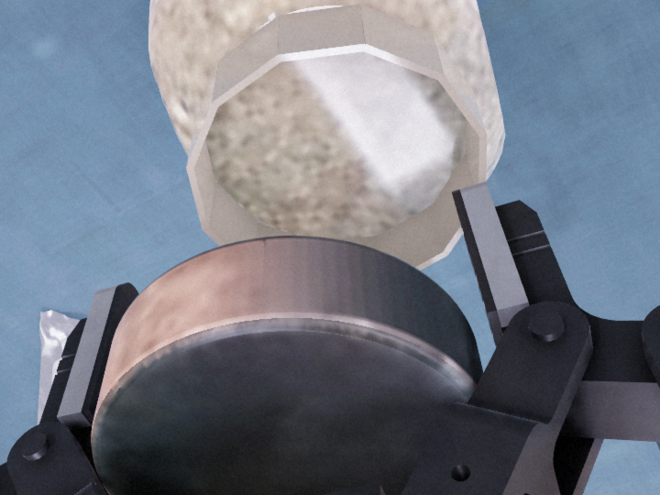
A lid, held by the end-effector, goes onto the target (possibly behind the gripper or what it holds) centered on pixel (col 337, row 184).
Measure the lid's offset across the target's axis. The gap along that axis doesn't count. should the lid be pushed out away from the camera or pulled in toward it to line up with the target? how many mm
pulled in toward the camera, 18.9 mm
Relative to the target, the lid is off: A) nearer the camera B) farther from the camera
B
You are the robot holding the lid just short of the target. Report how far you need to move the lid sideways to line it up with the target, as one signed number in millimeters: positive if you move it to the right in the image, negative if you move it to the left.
+9.0 mm
